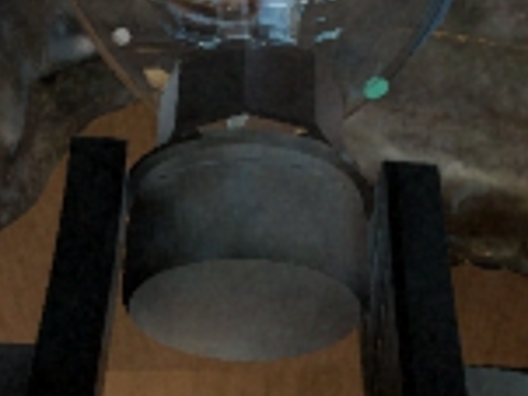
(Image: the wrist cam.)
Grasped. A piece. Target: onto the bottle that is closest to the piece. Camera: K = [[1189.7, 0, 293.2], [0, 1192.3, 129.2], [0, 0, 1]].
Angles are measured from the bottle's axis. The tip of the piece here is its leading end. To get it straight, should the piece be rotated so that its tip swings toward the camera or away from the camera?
Away from the camera

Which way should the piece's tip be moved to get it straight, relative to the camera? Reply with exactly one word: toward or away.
away

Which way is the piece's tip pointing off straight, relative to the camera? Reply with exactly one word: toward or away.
toward

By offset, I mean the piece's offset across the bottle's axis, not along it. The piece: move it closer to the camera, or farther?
Farther

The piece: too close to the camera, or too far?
Too close
